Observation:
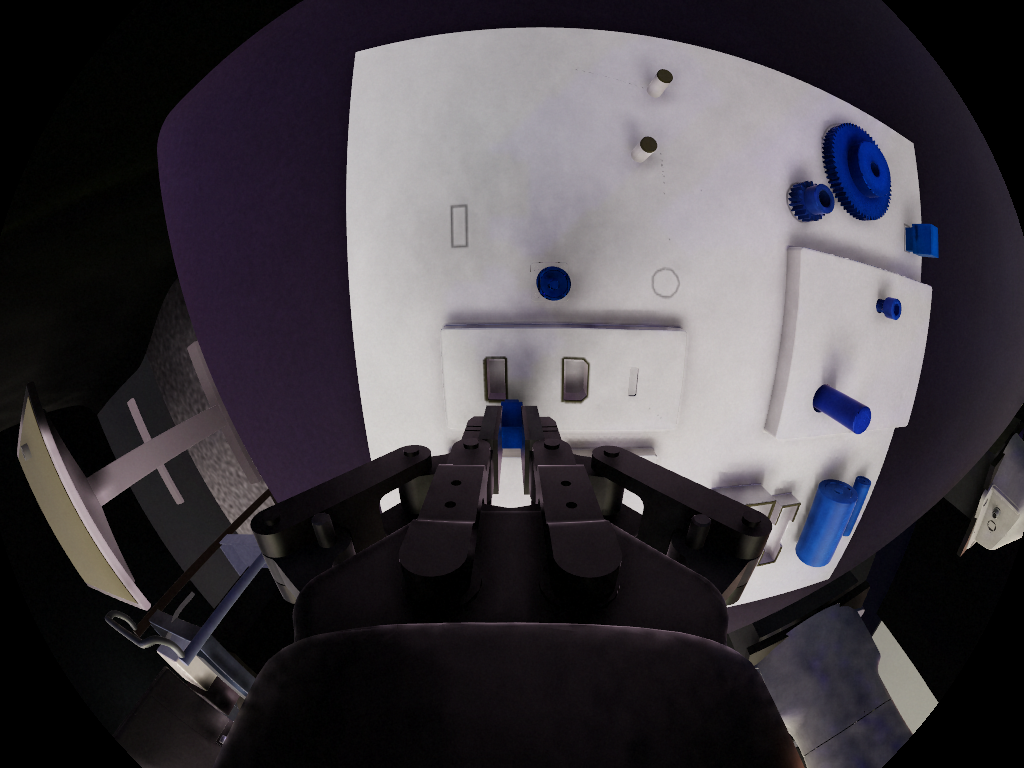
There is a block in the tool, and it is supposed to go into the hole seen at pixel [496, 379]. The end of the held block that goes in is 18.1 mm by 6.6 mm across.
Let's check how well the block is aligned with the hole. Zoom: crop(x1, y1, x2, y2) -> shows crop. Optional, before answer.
crop(440, 330, 640, 530)
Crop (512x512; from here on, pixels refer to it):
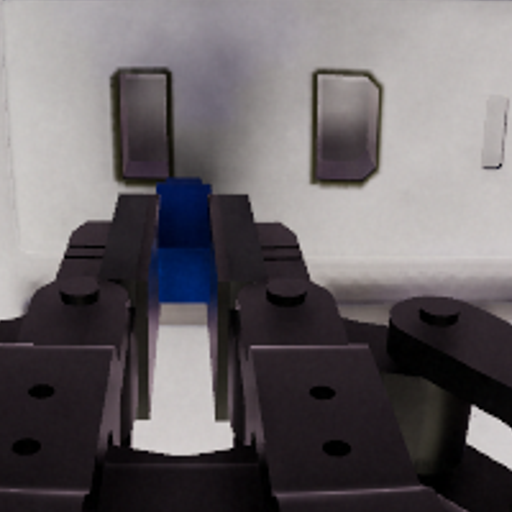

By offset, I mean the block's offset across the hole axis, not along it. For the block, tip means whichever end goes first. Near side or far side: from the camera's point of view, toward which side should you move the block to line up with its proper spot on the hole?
Near side

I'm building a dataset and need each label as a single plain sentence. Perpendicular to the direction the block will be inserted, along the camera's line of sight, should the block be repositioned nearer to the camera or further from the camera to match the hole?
It should be repositioned nearer to the camera.

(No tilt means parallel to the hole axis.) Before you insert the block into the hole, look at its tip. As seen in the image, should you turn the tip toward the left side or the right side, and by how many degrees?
The right side, 3 degrees

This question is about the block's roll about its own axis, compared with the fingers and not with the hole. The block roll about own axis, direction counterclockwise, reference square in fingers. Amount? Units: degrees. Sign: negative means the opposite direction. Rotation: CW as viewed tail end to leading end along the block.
2

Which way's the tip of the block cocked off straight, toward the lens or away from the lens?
Away

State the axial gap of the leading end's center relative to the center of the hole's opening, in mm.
4 mm

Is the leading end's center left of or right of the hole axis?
Right

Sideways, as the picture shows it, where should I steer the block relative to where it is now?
Further left

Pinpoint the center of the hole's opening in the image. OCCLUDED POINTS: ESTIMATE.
(143, 127)

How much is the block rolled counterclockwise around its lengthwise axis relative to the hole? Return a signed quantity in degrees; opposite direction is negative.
1

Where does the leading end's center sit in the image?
(185, 224)

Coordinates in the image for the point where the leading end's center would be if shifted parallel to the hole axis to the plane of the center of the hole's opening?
(186, 215)

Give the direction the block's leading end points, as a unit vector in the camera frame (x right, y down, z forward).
[-0.01, -0.22, 0.97]

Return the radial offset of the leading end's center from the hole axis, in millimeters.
19 mm
